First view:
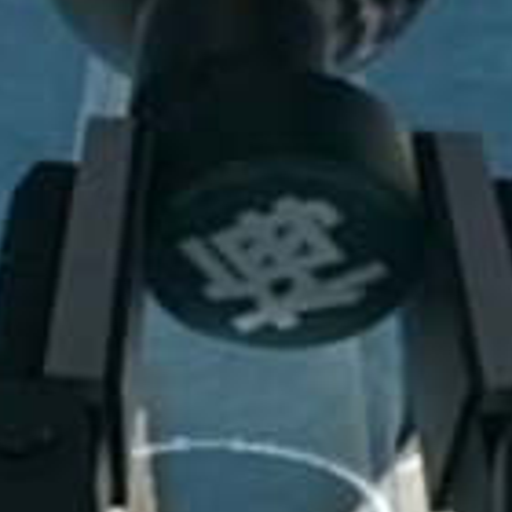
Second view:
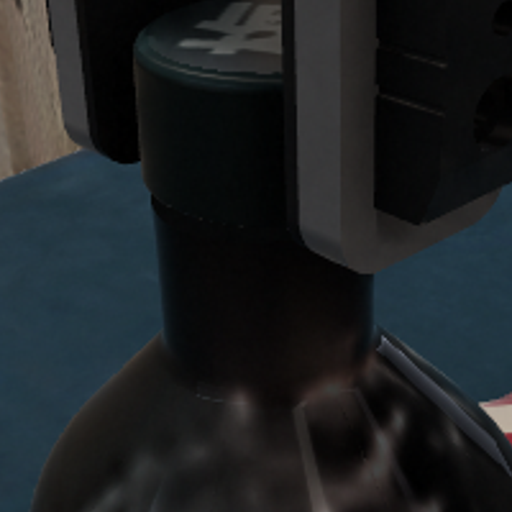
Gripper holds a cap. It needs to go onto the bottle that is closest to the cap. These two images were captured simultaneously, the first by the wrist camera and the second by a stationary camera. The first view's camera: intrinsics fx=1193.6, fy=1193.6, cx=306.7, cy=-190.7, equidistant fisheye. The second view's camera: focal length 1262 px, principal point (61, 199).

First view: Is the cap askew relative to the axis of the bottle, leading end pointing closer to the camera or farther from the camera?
farther
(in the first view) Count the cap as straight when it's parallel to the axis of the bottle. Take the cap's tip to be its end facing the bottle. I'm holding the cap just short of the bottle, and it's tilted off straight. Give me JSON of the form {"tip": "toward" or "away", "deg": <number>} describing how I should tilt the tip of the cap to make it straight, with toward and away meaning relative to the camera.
{"tip": "toward", "deg": 2}
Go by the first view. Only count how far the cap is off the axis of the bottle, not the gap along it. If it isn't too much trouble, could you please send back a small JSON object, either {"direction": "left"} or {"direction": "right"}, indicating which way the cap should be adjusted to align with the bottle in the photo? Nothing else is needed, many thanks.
{"direction": "left"}
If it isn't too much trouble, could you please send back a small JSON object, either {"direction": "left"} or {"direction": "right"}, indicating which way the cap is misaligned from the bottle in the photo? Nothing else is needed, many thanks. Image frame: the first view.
{"direction": "right"}
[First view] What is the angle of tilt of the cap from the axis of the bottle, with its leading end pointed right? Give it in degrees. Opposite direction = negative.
0
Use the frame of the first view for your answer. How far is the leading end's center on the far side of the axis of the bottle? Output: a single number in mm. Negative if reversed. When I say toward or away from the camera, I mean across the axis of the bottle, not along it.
1.5
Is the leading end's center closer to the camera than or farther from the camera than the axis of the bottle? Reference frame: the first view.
farther
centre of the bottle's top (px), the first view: (232, 131)
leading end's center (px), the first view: (279, 170)
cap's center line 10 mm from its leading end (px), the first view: (281, 234)
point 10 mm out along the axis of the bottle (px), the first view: (231, 193)
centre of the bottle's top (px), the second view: (260, 190)
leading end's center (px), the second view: (284, 166)
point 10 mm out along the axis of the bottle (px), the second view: (255, 106)
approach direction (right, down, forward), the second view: [0.12, 0.90, 0.43]
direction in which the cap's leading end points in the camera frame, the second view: [0.09, 0.90, 0.42]
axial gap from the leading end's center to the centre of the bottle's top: 5.0 mm
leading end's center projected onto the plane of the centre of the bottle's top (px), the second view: (286, 209)
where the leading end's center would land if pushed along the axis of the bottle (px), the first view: (278, 141)
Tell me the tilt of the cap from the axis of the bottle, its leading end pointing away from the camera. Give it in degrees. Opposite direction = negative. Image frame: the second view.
-1
